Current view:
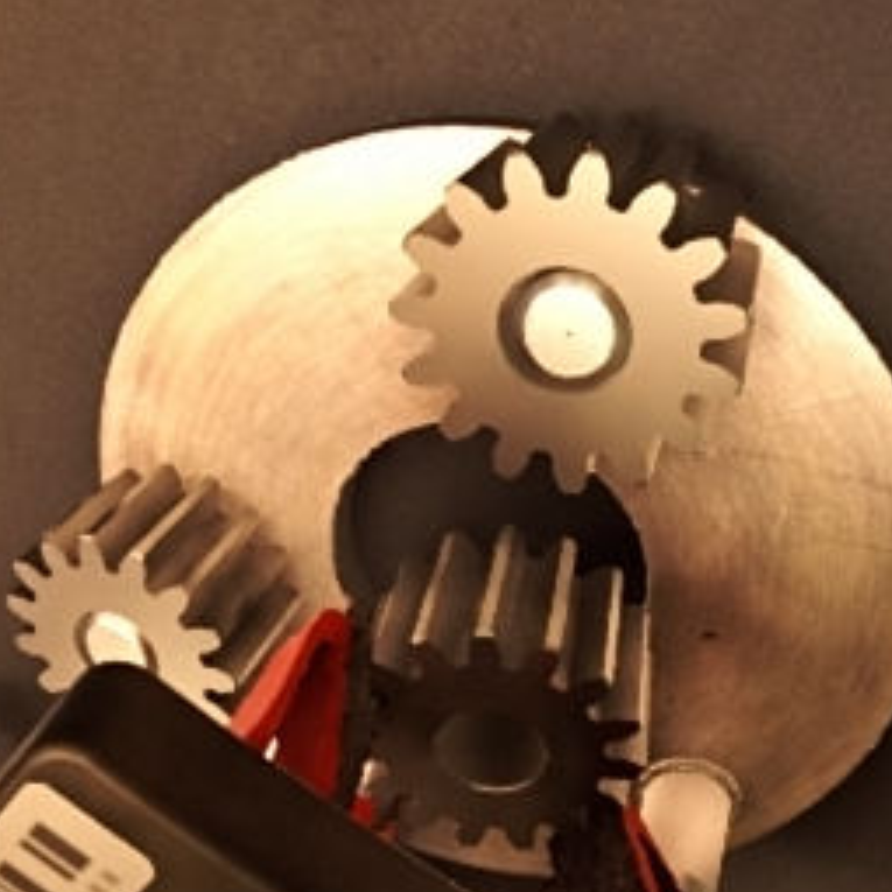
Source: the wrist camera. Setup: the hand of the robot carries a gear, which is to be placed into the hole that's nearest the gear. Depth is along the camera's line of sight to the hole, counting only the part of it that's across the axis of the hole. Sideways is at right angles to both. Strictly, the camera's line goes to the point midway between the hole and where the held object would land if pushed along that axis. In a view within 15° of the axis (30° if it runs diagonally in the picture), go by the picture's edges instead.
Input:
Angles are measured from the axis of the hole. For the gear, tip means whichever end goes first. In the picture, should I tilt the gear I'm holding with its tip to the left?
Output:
No

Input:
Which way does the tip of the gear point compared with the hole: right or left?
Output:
Left

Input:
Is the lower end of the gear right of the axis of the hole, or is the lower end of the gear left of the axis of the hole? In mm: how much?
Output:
8.6 mm right

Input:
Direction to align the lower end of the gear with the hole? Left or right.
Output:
left

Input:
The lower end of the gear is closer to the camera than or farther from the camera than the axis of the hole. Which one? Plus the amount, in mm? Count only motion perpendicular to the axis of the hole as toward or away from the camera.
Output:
6.0 mm farther

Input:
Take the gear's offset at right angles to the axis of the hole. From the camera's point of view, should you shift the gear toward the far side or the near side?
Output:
The near side
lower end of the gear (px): [514, 639]
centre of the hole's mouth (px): [484, 570]
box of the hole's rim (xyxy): [332, 423, 647, 697]
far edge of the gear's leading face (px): [469, 728]
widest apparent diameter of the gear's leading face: 274 px
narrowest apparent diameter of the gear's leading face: 210 px
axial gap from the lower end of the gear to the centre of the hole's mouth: 4.9 mm
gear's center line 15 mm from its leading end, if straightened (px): [488, 698]
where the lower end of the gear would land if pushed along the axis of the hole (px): [521, 621]
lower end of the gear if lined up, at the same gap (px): [475, 587]
